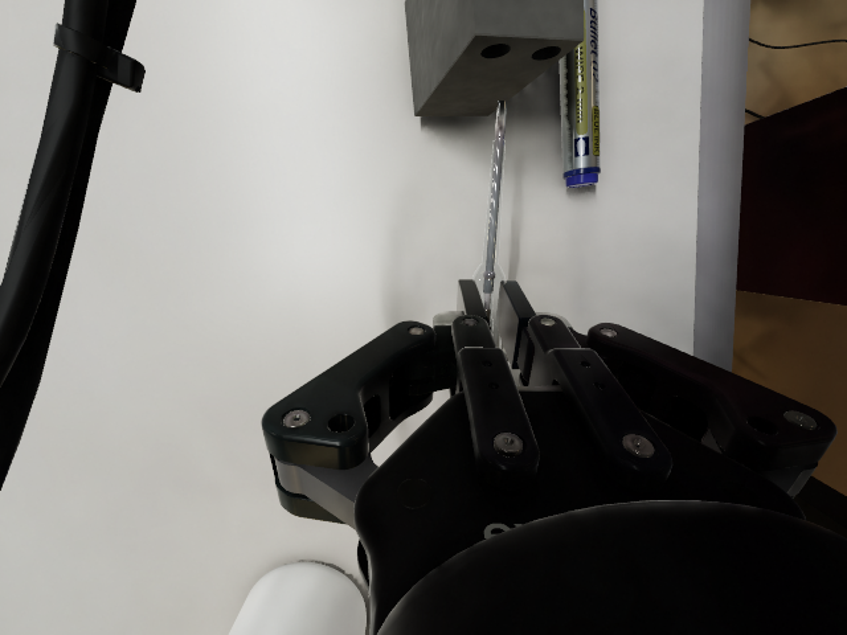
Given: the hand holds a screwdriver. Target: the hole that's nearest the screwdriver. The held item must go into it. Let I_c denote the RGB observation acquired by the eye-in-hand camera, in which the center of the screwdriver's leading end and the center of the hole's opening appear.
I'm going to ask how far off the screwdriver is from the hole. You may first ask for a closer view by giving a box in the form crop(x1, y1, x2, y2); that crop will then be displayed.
crop(430, 10, 620, 200)
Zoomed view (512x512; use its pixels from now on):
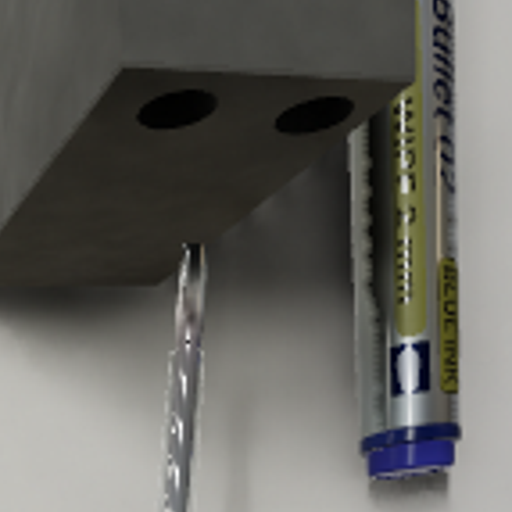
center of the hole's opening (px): [177, 110]

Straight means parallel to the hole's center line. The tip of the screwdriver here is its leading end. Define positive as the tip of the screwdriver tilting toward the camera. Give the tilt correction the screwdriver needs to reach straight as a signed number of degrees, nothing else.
-4

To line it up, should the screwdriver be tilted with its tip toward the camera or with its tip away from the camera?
Tilt it 4° with its tip away from the camera.
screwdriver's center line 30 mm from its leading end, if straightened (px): [206, 468]

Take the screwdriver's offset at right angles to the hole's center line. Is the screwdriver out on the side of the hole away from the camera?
Yes
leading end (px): [195, 244]
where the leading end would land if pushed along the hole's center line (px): [189, 115]
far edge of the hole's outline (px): [178, 128]
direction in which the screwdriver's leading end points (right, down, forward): [0.03, -0.96, -0.27]
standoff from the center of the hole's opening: 16.2 mm
